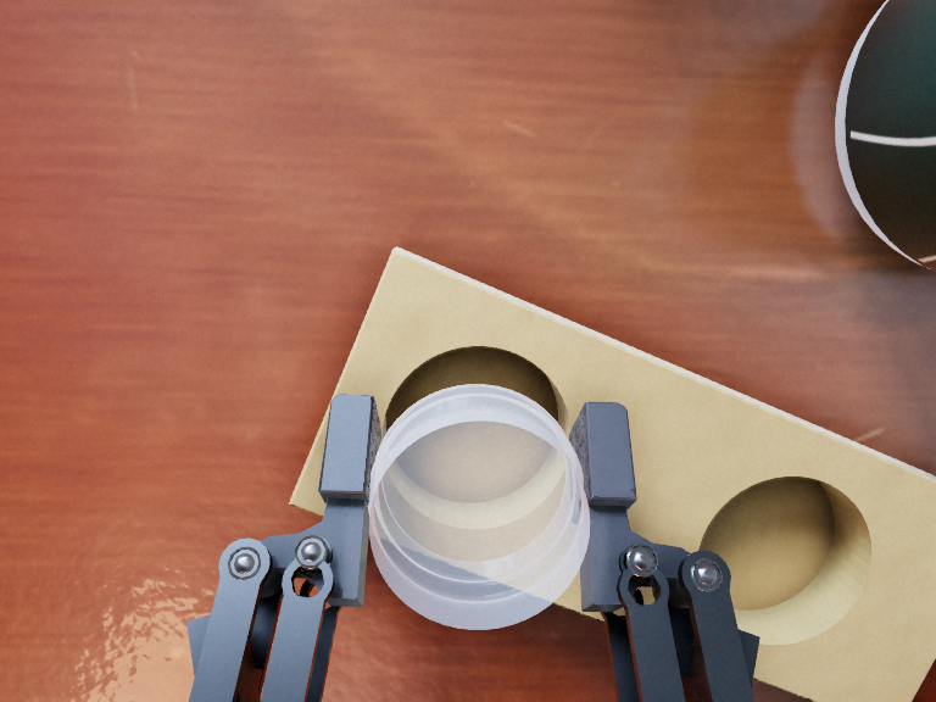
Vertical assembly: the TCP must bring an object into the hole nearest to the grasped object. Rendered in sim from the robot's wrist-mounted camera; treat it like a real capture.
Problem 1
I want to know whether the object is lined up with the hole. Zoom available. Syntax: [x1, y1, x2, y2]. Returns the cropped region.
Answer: [240, 262, 680, 702]
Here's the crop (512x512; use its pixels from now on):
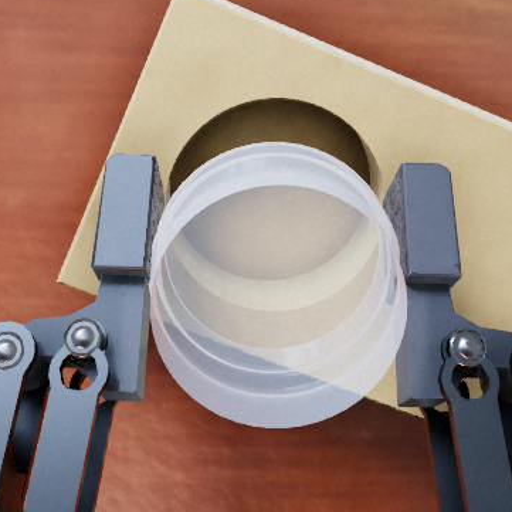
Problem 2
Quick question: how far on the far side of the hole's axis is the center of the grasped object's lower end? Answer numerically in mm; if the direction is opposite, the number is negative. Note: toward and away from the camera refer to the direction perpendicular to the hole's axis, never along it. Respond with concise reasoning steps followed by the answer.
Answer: Leading end at (272, 248), hole at (275, 206)
Gap along the axis ≈ 11.6 mm
Pushed straight in, it lands at (268, 225)
Its miss has a component of 17.0 px further from the camera
Scale that way ≈ 5.57 px/mm
Offset = 17.0 / 5.57 = 3.1 mm
So: 3.1
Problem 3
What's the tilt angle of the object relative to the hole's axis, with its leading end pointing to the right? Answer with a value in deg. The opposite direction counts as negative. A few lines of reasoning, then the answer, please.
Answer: Leading end at (272, 248)
20 mm back along its center line: (277, 296)
If it were straight, that would be at (282, 296)
The difference has a component of 4.3 px to the left
At about 7.3 px/mm, that's 4.3 / 7.3 = 0.6 mm
Its tail end leans asin(0.6 / 20) = 2° that way, so its leading end points to the right
So: 2
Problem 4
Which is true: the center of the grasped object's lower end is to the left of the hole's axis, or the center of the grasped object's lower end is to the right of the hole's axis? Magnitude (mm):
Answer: Left, 2.0 mm
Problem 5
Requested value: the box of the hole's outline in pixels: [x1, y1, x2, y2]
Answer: [165, 97, 385, 310]
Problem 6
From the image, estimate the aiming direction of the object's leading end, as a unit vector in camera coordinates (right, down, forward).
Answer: [-0.03, -0.17, 0.99]
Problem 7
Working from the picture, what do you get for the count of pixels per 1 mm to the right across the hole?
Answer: 5.8
